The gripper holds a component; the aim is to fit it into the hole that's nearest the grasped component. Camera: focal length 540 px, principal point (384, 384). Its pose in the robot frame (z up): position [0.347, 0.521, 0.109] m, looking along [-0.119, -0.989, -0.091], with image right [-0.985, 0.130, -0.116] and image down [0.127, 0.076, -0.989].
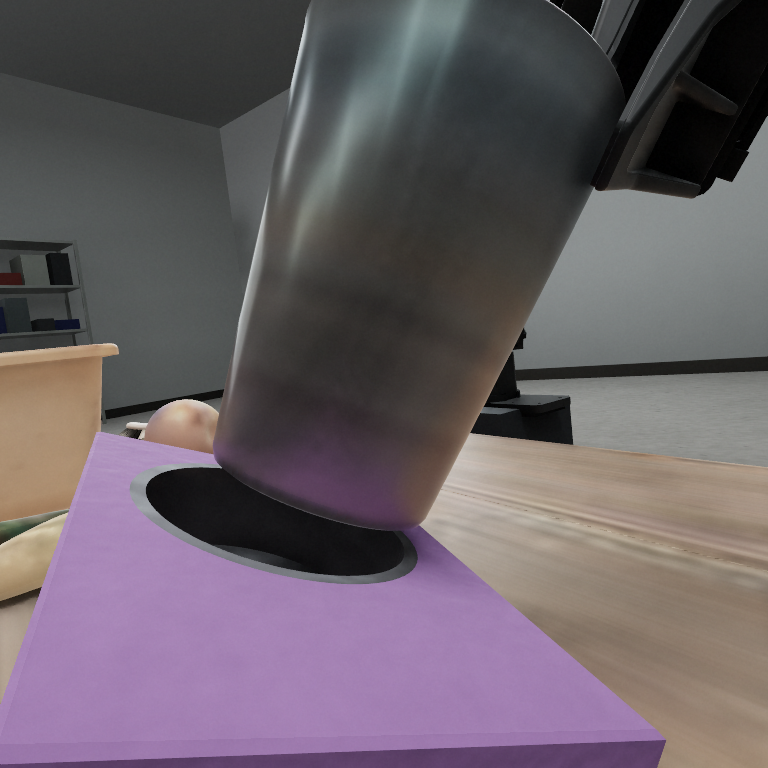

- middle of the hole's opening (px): (281, 512)
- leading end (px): (317, 488)
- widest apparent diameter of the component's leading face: 219 px
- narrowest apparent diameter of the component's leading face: 49 px
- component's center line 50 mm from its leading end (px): (390, 286)
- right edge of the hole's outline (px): (403, 547)
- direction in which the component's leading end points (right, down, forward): [-0.34, 0.94, -0.01]
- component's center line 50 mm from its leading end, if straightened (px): (382, 282)
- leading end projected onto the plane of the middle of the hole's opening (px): (309, 514)
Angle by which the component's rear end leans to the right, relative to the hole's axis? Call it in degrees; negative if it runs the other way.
+2
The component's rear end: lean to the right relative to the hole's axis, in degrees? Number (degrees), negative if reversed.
+2
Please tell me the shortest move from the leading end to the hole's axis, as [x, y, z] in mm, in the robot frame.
[5.9, 4.2, 2.7]
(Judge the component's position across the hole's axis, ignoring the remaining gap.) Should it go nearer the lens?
Yes
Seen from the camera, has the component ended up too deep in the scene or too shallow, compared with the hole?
Too deep
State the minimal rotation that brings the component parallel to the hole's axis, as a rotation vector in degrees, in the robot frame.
[-2, 3, -1]
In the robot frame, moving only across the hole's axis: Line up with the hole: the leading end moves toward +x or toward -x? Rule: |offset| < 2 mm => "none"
+x
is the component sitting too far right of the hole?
yes
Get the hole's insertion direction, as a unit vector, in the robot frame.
[0.41, 0.00, -0.91]
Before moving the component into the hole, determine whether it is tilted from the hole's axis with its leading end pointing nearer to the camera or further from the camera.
nearer
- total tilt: 3°
